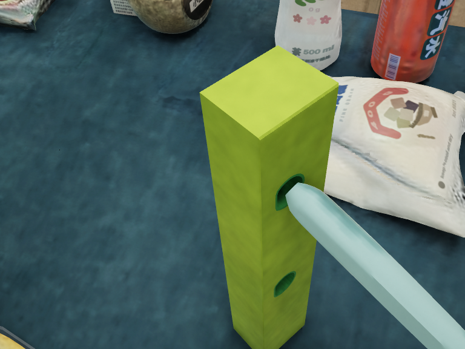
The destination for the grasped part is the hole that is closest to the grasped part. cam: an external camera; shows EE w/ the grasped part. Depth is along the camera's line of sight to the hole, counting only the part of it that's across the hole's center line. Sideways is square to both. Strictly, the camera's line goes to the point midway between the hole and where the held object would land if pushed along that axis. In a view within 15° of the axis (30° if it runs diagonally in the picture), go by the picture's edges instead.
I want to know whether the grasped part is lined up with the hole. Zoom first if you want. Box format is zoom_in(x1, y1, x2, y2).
zoom_in(250, 120, 440, 310)
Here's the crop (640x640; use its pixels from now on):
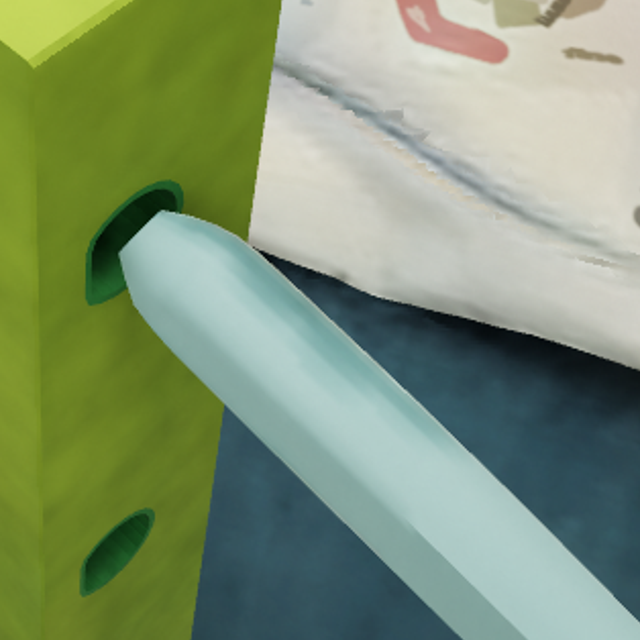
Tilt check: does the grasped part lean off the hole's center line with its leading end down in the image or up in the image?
up
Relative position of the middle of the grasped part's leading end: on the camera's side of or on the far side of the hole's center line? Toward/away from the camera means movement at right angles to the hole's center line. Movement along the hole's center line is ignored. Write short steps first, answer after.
Leading end at (140, 231), hole at (129, 243)
Gap along the axis ≈ 3.4 mm
Pushed straight in, it lands at (118, 214)
Its miss has a component of 27.5 px towards the camera
Scale that way ≈ 3.75 px/mm
Offset = 27.5 / 3.75 = 7.3 mm
Answer: camera's side
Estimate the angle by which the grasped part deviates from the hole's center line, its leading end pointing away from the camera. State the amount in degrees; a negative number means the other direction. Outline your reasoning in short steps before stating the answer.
If it were straight, the grasped part would be seen about 66° from end-on
It's seen about 88° from end-on
Its back end leans 88 - 66 = 22° away from the camera, so its leading end points towards the camera
Answer: -22
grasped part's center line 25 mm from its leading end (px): (308, 396)
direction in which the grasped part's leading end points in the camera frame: [-0.70, -0.70, 0.14]
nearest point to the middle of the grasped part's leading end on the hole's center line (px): (150, 261)
